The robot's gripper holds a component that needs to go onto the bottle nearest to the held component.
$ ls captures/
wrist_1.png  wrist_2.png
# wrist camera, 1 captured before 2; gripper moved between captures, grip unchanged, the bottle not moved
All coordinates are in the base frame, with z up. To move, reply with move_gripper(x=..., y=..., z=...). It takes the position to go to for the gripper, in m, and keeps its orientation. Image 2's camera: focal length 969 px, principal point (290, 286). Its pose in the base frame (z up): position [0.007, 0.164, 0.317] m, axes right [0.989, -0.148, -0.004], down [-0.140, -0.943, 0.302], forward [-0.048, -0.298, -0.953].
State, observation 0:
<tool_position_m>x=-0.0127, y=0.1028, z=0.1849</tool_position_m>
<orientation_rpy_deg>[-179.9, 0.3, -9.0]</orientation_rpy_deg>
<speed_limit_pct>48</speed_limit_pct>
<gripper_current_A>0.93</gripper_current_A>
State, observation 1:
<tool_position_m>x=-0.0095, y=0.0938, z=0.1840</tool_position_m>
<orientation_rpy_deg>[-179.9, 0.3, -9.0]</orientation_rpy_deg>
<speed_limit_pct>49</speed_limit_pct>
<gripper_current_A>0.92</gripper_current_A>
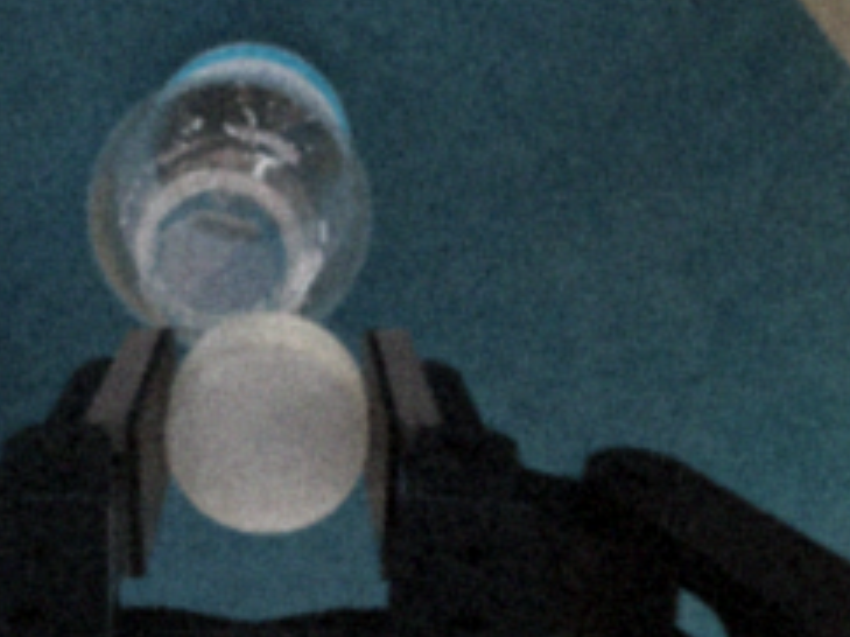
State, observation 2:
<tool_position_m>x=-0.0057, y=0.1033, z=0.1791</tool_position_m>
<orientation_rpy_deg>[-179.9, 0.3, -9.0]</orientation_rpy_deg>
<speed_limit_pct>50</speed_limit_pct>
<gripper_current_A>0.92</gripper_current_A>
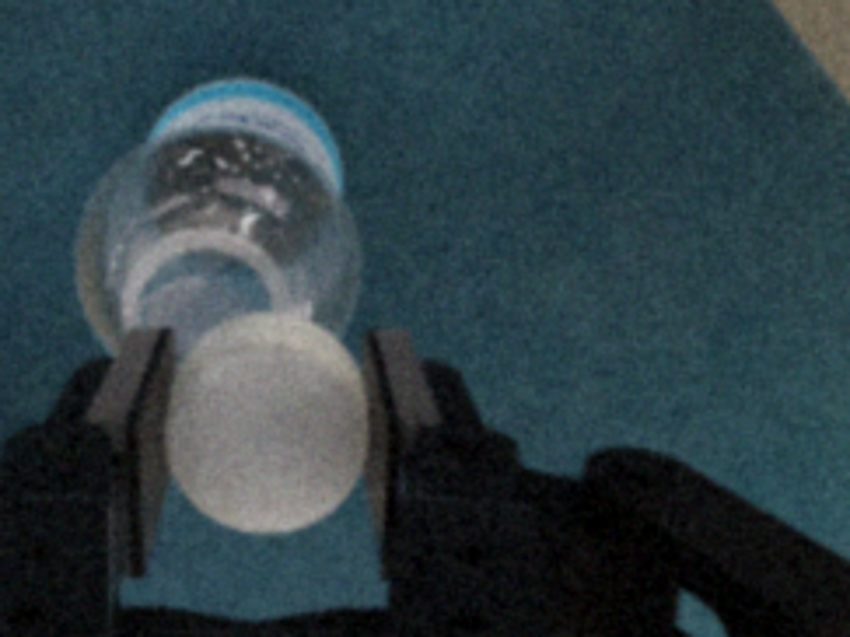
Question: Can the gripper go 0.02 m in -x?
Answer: move_gripper(x=-0.0257, y=0.1033, z=0.1791)

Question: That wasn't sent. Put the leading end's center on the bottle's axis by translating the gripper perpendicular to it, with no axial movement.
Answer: move_gripper(x=-0.0166, y=0.1113, z=0.1791)

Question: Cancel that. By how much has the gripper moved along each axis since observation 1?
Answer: x=0.0038, y=0.0095, z=-0.0049
